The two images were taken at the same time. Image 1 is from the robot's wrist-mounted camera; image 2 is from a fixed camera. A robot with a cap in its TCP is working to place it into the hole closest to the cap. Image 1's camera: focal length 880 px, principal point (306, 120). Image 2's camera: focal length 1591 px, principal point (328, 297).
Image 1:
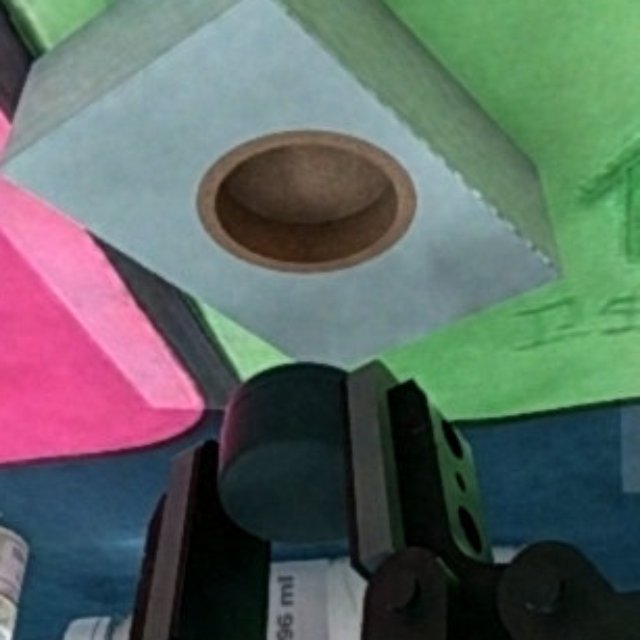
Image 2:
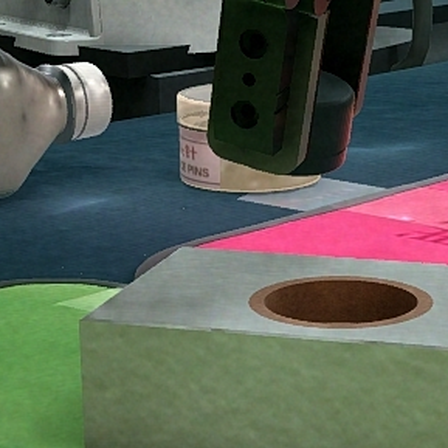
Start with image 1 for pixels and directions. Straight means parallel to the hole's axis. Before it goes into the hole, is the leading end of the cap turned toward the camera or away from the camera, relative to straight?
away
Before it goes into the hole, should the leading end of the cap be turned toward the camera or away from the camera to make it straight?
toward
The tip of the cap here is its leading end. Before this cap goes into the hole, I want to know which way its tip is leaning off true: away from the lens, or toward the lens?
Away from the lens
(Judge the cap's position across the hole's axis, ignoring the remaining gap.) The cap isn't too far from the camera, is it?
Yes, it is.
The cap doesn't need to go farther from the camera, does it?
No, it doesn't.
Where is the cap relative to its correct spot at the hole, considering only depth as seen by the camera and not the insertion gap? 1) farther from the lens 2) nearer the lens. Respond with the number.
1
